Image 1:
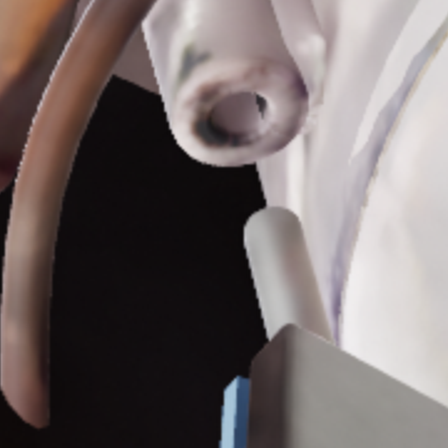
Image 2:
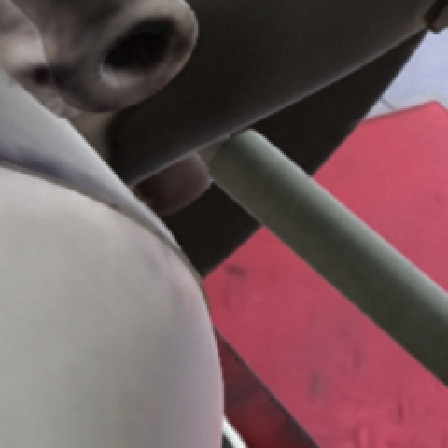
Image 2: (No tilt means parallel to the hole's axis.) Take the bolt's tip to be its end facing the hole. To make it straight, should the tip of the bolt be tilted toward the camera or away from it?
The tip should be tilted 7° away from the camera.
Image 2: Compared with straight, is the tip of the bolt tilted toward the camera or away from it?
The tip is tilted 7° toward the camera.
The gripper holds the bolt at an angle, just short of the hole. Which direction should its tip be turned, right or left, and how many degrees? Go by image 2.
Right, 4 degrees
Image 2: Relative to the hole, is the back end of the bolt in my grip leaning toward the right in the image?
Yes
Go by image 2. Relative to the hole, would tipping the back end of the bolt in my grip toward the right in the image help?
No
